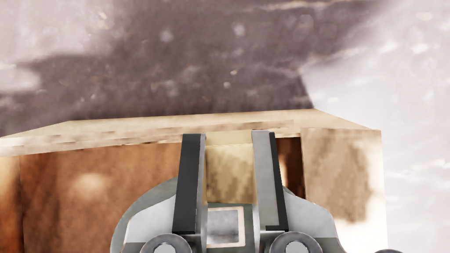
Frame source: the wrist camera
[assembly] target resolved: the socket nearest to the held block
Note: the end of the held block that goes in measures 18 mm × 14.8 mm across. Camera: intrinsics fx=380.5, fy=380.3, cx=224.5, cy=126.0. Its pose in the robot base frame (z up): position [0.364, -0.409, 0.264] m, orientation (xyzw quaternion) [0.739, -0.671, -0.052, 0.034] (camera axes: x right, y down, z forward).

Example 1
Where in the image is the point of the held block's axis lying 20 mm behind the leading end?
[231, 136]

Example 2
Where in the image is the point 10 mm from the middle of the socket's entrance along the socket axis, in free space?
[208, 205]

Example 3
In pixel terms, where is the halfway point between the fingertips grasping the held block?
[229, 151]

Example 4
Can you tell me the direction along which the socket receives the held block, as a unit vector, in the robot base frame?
[-0.91, -0.15, -0.39]

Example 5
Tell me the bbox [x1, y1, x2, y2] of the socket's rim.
[181, 209, 238, 245]

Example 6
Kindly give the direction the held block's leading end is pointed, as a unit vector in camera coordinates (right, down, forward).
[-0.01, 0.96, 0.29]

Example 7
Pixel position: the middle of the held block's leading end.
[230, 193]

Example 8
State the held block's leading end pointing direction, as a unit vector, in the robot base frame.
[-0.98, -0.07, -0.17]

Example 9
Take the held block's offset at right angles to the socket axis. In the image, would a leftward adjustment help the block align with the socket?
Yes

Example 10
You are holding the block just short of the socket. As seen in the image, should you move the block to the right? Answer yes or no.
No

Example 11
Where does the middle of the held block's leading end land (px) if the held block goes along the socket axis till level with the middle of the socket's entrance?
[232, 224]

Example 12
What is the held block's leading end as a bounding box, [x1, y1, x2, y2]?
[201, 183, 258, 204]

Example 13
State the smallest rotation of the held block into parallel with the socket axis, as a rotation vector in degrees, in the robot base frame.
[0, -13, 5]

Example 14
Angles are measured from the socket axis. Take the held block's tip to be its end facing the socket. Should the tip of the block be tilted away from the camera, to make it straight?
Yes

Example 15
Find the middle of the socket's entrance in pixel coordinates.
[211, 226]

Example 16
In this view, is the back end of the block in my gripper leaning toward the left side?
No

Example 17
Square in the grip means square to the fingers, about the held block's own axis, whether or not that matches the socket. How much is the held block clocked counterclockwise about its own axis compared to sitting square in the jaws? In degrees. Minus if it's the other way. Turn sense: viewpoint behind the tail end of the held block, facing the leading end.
-1
